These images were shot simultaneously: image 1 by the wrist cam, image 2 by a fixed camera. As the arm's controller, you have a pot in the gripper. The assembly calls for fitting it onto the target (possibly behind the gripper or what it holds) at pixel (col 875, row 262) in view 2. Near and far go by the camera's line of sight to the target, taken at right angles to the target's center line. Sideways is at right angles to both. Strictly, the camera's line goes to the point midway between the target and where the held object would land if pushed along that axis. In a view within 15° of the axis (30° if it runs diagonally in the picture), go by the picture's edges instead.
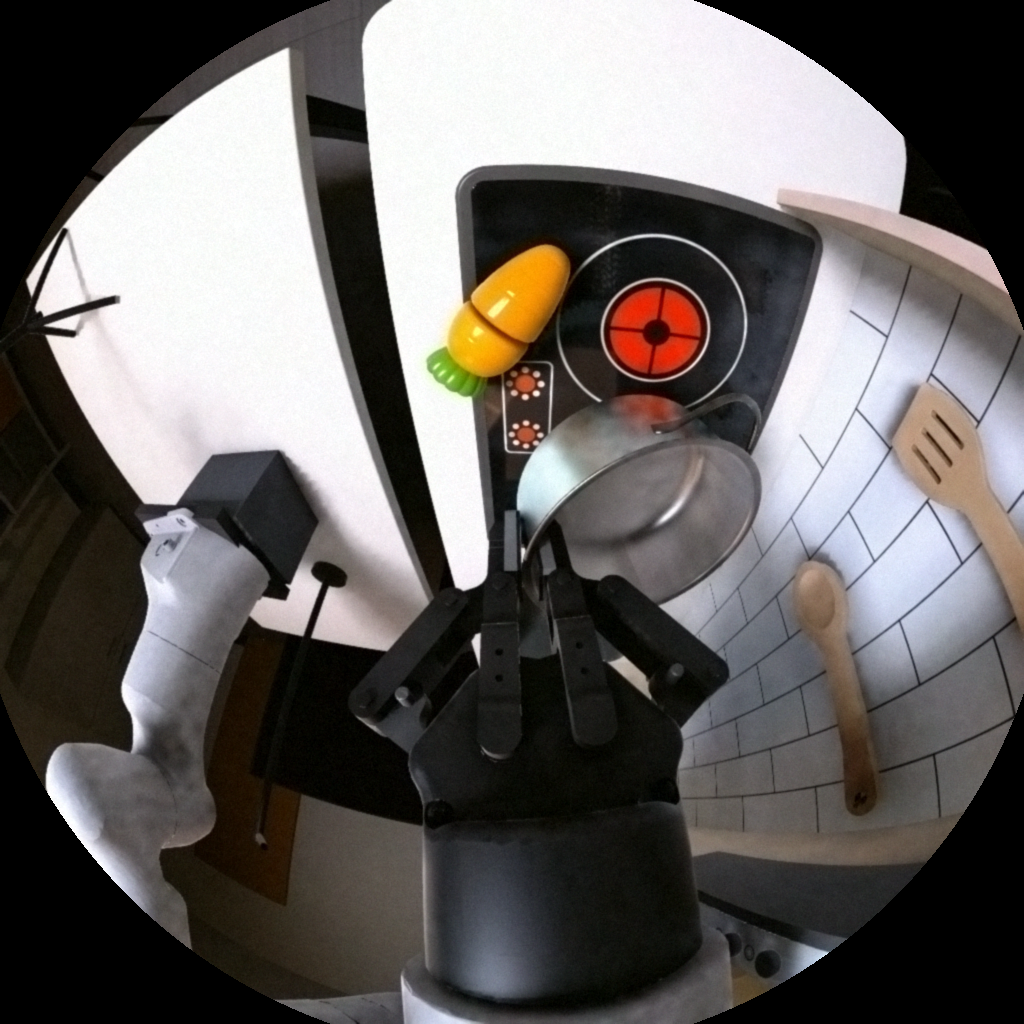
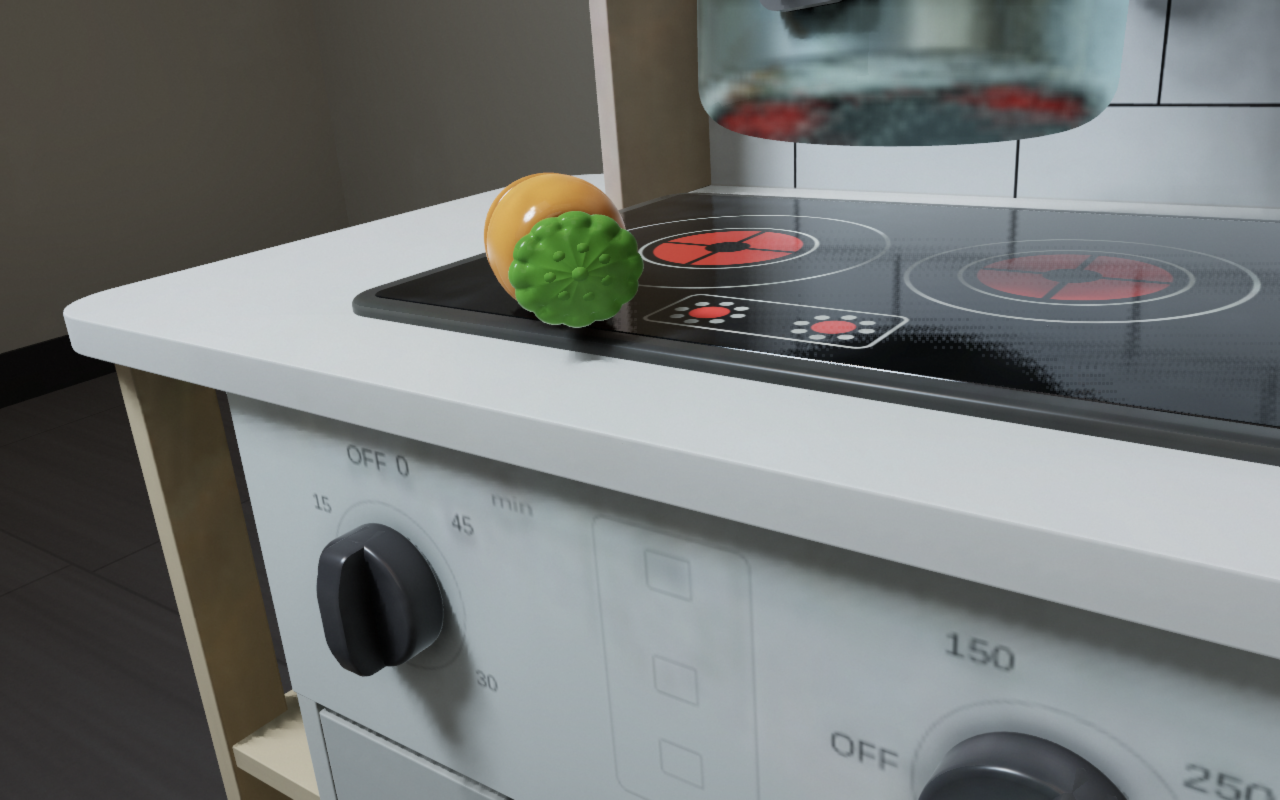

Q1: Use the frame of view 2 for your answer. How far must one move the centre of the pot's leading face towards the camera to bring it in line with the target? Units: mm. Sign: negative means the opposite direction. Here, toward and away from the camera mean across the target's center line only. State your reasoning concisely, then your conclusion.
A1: View 2: leading end at (897, 128), target at (875, 262)
View 1: leading end at (613, 478), target at (632, 416)
Let g be the gap along the axis, d the offset away from view 2's camera, and s the offset to the right in view 2
s ≈ 5.6 mm
In view 2 it looks 36.5 mm out along the axis: 0.97 g + 0.24 d = 36.5
In view 1 it looks -19.6 mm across the axis (right is positive): 1.0 d - 0.03 s = -19.6
Solving: g = 42.4 mm, d = -19.4 mm
Final answer: -19.4

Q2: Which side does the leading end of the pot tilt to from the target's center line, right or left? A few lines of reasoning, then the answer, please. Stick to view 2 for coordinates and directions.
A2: Leading end at (897, 128)
30 mm back along its center line: (903, 14)
If it were straight, that would be at (899, 11)
The difference has a component of 4.5 px right
At about 3.87 px/mm, that's 4.5 / 3.87 = 1.2 mm
Its tail end leans asin(1.2 / 30) = 2° that way, so its leading end points left
Final answer: Left

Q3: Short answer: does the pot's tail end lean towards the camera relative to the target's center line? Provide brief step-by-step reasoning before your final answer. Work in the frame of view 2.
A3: If it were straight, the pot would be seen about 83° from end-on
It's seen about 97° from end-on
Its tail end leans 97 - 83 = 14° away from the camera, so its leading end points towards the camera
Final answer: No
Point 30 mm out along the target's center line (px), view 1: (642, 447)
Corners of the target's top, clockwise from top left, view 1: (469, 181), (818, 239), (696, 549), (496, 543)
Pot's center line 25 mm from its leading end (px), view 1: (631, 510)
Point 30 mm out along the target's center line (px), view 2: (876, 163)
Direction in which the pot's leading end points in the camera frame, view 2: [-0.02, 0.99, 0.13]
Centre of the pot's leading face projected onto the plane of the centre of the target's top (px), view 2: (895, 278)
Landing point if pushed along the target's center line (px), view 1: (604, 432)

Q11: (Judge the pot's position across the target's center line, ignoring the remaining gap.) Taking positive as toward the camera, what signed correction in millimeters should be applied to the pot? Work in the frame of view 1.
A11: +6.5 mm

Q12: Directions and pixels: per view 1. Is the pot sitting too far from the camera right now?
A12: Yes
